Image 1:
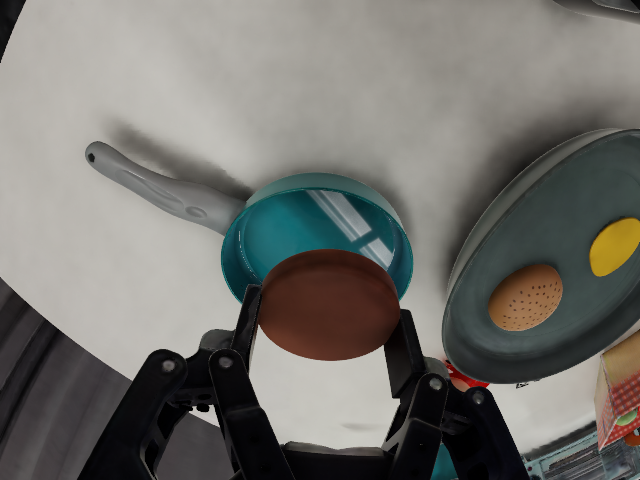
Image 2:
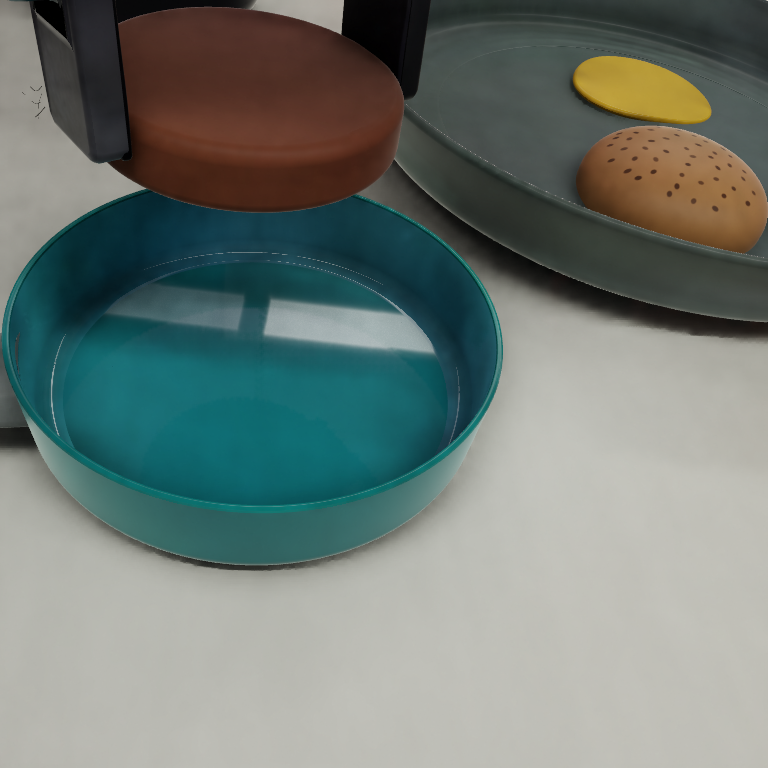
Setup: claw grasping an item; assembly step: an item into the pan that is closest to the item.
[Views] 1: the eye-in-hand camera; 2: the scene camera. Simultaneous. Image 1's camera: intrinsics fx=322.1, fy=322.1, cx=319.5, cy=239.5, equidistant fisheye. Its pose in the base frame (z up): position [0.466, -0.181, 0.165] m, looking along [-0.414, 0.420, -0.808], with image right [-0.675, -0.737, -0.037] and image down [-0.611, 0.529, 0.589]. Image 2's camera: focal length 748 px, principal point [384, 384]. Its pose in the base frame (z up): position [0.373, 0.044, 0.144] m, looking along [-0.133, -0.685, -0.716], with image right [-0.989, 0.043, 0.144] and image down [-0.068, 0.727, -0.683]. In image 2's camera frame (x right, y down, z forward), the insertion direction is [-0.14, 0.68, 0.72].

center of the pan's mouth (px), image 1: [315, 275]
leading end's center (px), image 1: [329, 301]
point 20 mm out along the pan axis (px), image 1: [314, 300]
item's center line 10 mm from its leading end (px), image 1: [329, 317]
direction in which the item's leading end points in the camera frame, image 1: [0.04, -0.59, 0.80]
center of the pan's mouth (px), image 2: [266, 307]
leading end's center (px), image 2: [246, 130]
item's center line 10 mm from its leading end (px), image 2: [247, 85]
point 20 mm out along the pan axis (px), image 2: [269, 237]
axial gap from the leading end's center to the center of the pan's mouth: 35.2 mm
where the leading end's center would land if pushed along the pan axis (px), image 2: [245, 261]
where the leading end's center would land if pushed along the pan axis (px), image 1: [330, 254]
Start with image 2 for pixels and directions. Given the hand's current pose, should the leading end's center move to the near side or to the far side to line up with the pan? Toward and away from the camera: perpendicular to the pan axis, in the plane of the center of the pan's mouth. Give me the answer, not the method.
near side
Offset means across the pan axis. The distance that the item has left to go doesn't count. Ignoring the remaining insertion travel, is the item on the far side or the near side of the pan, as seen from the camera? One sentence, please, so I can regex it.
It is on the far side.
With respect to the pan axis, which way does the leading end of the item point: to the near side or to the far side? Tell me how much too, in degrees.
0°
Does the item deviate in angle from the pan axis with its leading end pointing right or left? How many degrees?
0°
